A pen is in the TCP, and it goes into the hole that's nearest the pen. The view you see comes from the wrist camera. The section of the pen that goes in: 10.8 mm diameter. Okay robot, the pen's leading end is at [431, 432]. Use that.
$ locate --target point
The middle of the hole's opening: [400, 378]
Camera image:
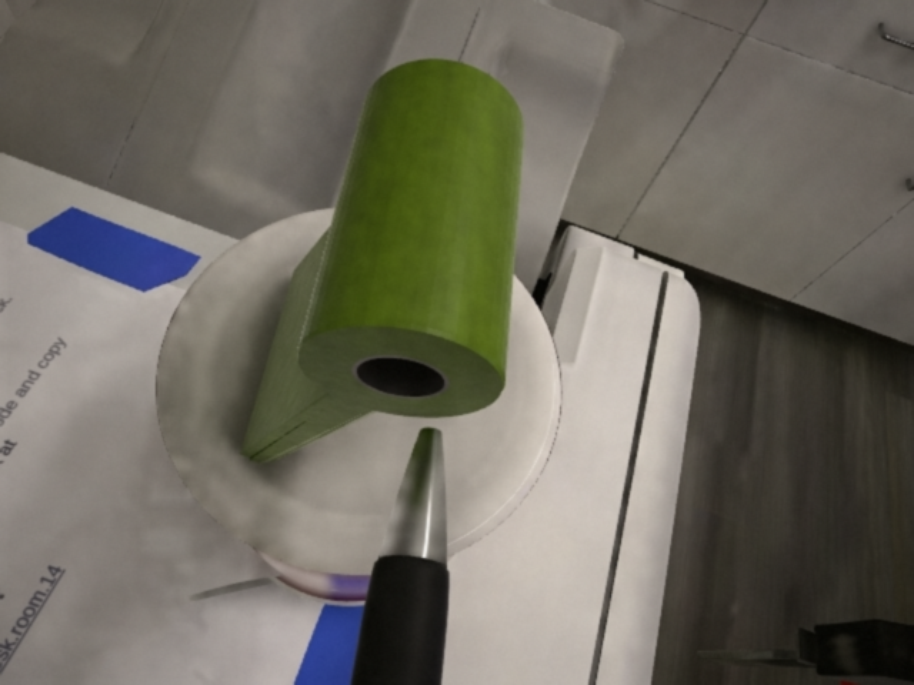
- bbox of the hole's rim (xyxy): [357, 357, 444, 396]
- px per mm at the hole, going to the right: 7.5
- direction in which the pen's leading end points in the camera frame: [0.10, -0.83, 0.54]
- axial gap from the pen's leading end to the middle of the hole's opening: 2.8 mm
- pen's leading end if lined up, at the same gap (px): [397, 397]
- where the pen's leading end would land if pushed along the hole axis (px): [433, 414]
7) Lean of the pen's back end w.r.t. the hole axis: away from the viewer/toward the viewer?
toward
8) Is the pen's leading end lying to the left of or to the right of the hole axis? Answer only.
right
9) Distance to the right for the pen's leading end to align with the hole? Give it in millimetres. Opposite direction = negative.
-5.3
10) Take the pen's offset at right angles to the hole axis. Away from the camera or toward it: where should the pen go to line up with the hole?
Toward it
